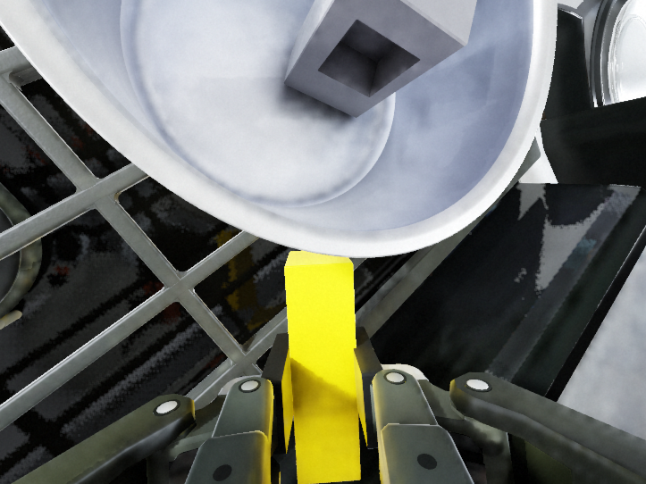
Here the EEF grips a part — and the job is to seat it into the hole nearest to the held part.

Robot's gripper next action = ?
Tilt the part's tail end 16° left and 10° closer to the camera, pivoting on its leading end. Roll it 20° clockwise, as seen from its tail end. Move the part 2.9 mm closer to the camera. Then slide it straight in.
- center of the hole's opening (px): [364, 65]
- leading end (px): [317, 256]
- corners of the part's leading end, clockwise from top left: [289, 251], [342, 248], [353, 262], [284, 266]
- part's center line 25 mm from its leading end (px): [320, 317]
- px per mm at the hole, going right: 2.5
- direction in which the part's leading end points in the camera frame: [-0.05, -0.99, -0.10]
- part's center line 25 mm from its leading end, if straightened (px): [301, 319]
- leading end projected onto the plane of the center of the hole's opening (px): [362, 70]
